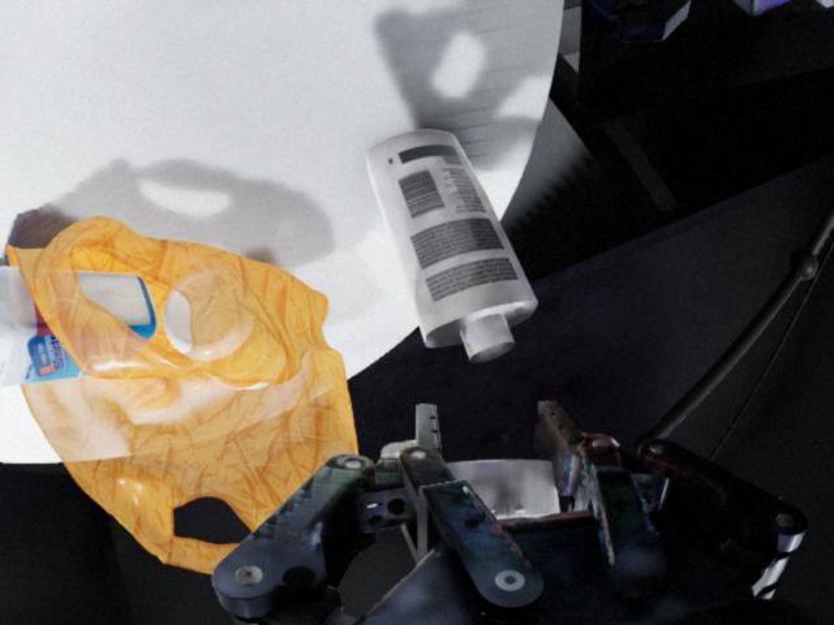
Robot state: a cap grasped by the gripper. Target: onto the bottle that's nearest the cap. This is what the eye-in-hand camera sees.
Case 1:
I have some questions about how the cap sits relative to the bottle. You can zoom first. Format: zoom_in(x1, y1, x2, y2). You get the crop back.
zoom_in(310, 300, 570, 560)
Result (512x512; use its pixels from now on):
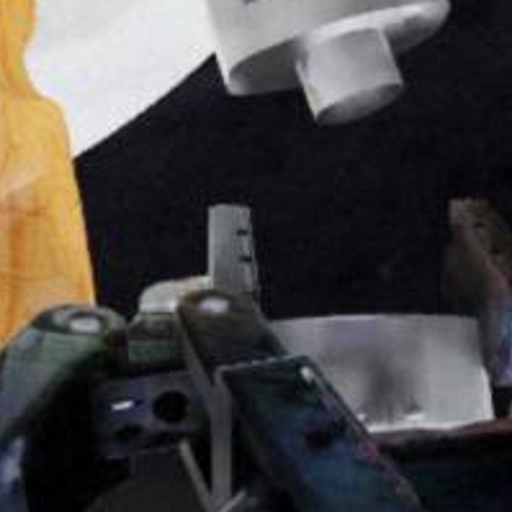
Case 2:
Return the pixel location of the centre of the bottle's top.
(361, 104)
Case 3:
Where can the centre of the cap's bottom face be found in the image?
(358, 336)
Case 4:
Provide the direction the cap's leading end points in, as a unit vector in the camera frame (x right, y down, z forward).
[0.01, -0.80, 0.59]
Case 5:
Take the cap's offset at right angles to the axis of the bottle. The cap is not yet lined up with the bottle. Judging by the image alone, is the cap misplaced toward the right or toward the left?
Toward the left
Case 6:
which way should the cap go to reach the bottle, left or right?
right
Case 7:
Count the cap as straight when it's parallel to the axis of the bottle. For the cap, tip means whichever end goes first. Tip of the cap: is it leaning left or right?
Right.
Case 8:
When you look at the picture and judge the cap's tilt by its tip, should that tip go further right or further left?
The tip should go further left.
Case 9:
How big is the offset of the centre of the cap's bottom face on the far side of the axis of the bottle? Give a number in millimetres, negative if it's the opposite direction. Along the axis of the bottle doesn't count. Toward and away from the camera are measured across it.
6.9
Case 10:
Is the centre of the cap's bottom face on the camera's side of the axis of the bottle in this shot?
No
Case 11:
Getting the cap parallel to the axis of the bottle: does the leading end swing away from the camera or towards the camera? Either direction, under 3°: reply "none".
Towards
